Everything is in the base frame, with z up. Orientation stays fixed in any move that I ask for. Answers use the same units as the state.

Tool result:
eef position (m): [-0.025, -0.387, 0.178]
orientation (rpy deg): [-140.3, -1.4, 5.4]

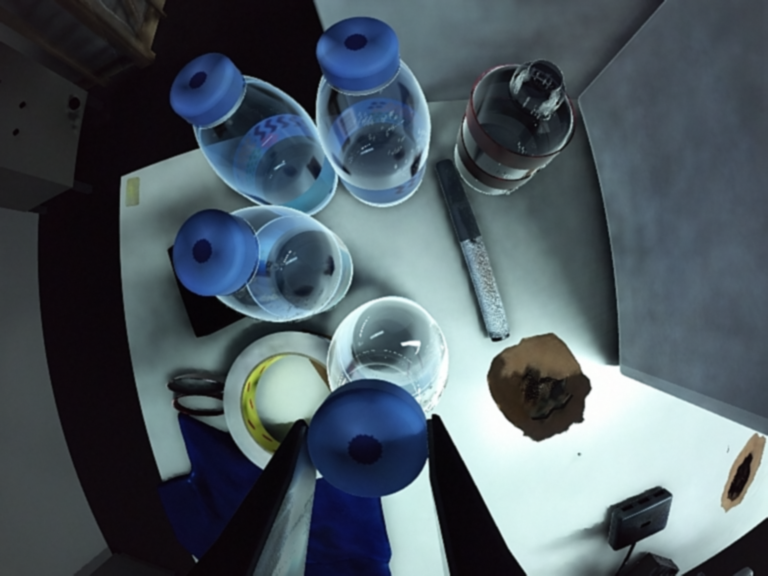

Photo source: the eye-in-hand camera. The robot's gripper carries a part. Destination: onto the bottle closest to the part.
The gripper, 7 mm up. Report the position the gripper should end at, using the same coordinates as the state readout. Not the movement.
[-0.025, -0.387, 0.185]
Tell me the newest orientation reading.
[-140.3, -1.4, 5.4]
